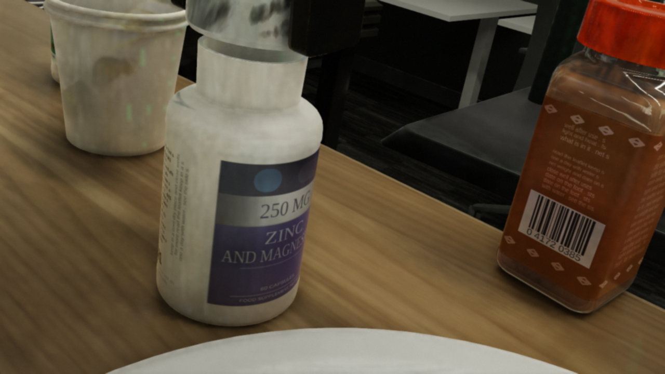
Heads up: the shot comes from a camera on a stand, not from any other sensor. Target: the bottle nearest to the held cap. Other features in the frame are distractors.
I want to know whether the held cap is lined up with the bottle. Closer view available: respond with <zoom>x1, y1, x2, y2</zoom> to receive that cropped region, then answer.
<zoom>180, 0, 370, 190</zoom>
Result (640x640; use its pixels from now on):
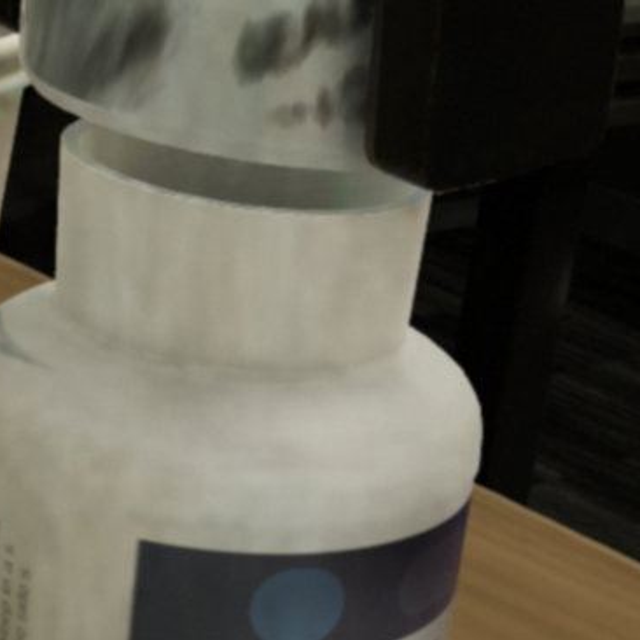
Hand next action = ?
It's lined up and straight, so guide it straight on.
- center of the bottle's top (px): x=249, y=157
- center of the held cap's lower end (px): x=255, y=108
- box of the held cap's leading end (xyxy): [19, 49, 484, 175]
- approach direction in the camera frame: [-0.16, 0.89, 0.43]
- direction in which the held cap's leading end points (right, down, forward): [-0.17, 0.89, 0.42]
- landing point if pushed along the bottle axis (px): x=250, y=156
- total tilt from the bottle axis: 1°
